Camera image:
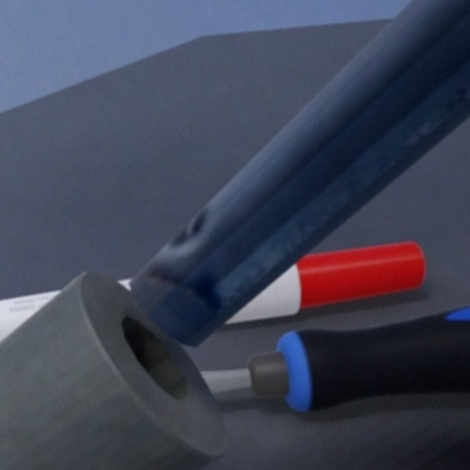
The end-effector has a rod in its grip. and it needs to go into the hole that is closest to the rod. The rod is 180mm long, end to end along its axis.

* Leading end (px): [164, 311]
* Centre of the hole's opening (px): [155, 358]
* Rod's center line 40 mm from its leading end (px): [420, 76]
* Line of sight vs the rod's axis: 73.1°

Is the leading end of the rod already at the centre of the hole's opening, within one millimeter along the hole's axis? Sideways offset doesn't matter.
No
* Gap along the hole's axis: 5.0 mm
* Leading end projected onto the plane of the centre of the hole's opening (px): [137, 331]
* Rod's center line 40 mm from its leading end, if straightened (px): [447, 106]

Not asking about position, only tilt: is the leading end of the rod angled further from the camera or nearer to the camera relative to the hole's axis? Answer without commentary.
Further

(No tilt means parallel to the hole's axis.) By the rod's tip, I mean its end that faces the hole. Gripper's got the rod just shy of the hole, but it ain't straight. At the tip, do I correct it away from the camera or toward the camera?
Toward

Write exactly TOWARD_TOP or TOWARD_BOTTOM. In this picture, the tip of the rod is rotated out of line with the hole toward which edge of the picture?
TOWARD_BOTTOM
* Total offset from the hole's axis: 5.0 mm
